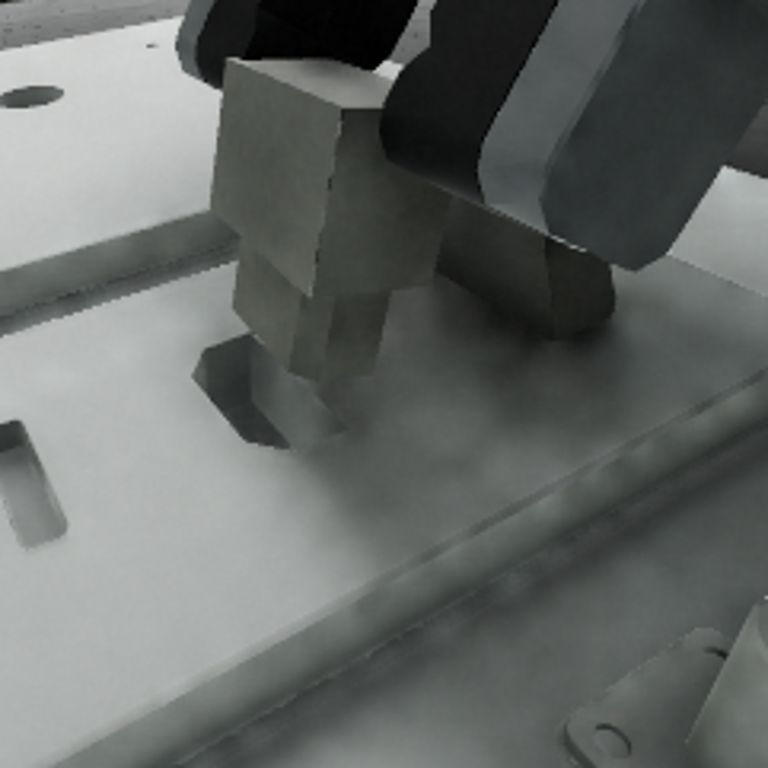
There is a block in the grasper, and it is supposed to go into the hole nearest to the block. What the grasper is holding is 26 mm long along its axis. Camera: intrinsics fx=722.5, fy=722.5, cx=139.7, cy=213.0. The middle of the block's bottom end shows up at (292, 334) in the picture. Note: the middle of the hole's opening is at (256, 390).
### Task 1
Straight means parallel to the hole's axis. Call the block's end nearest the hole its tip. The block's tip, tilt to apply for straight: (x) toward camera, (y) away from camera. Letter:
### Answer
y

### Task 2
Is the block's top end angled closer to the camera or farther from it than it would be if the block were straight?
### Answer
It's angled farther from the camera.

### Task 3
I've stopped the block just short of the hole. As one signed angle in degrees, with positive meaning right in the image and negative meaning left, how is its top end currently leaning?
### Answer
7.5°

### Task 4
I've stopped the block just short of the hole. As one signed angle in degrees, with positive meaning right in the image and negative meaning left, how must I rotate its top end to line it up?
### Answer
-7.5°

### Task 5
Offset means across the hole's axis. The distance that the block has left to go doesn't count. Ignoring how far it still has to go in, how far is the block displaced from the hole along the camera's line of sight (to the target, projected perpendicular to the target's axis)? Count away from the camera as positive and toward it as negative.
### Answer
-1.1 mm

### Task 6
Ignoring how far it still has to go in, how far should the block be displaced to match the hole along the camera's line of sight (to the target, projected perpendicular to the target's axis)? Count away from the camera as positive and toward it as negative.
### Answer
+1.1 mm

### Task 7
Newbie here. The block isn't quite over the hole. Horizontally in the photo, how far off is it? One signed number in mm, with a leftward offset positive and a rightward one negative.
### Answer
-3.8 mm

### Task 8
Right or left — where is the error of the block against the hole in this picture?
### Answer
Right
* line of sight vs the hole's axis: 48.4 degrees
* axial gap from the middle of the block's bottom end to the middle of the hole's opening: 8.7 mm
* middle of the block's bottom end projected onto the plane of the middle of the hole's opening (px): (291, 398)
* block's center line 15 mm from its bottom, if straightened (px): (295, 204)
